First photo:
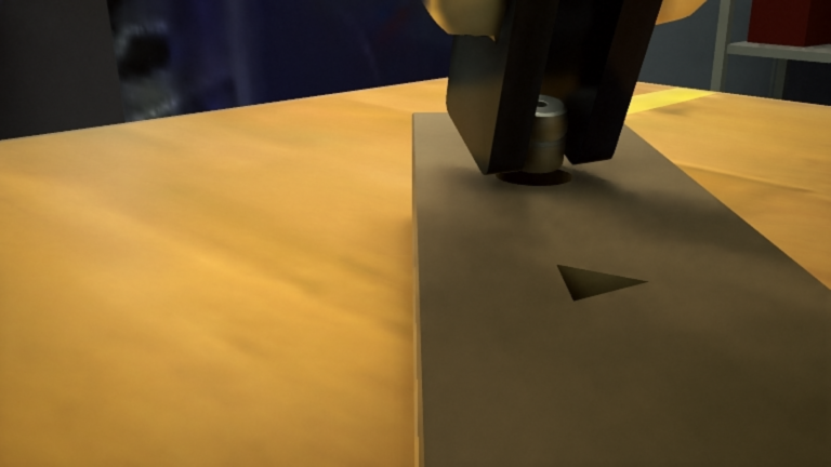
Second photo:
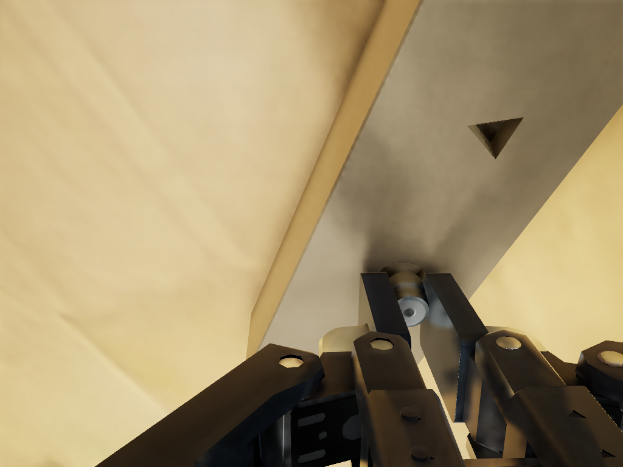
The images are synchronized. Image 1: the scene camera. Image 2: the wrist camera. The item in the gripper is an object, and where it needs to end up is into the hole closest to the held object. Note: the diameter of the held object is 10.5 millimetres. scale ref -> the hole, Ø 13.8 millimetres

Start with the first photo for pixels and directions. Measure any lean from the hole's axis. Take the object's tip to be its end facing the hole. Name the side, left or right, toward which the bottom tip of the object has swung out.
left

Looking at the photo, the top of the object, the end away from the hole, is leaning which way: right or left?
right

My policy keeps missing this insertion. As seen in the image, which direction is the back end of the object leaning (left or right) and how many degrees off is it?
Right, 3.4 degrees

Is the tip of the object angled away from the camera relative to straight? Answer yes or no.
yes

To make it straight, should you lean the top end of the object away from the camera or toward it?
away

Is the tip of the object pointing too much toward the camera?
No
